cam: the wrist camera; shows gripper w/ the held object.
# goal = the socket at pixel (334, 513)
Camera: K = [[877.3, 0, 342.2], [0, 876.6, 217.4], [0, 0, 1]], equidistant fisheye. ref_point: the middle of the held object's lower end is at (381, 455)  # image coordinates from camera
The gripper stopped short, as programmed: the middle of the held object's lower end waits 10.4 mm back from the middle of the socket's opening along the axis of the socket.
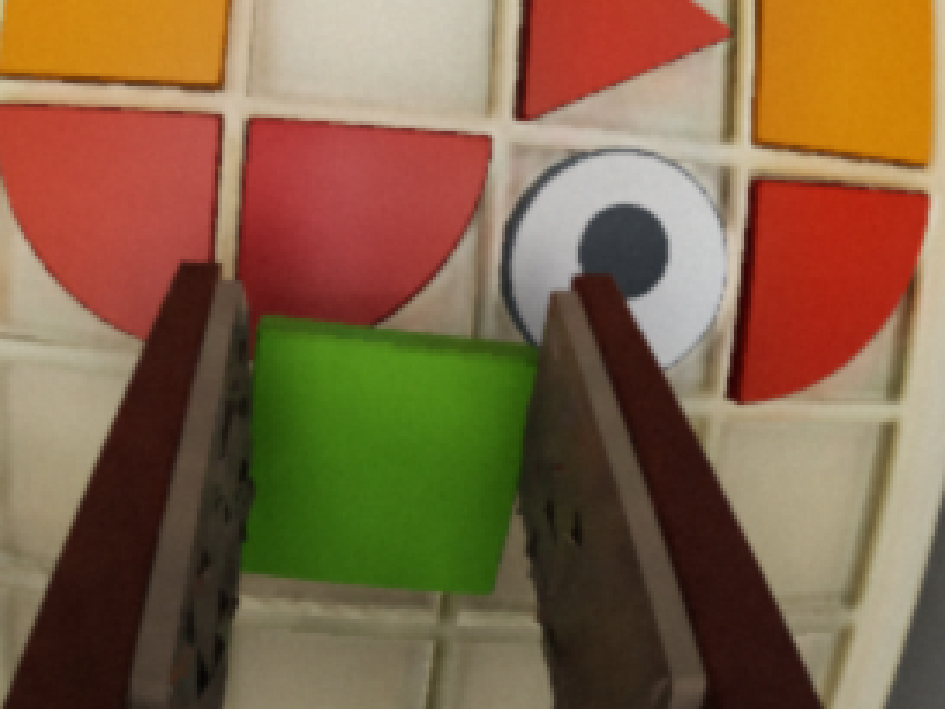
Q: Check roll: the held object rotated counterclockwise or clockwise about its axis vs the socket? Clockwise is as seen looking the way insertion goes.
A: clockwise
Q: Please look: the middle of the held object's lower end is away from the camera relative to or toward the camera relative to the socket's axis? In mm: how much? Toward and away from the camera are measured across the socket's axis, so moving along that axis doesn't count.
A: 10 mm toward
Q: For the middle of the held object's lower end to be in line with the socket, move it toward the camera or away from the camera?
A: away
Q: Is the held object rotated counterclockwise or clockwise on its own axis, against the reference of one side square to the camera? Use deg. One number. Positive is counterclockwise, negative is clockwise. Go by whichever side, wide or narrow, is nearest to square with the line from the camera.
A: -12
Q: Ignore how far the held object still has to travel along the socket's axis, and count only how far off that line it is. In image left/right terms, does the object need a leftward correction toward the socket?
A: Yes
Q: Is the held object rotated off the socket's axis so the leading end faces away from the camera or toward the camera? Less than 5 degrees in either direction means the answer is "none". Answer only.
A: toward
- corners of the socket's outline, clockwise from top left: (224, 386), (465, 407), (437, 624), (212, 606)
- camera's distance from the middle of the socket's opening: 10.0 cm
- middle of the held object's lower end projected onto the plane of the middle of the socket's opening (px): (377, 426)
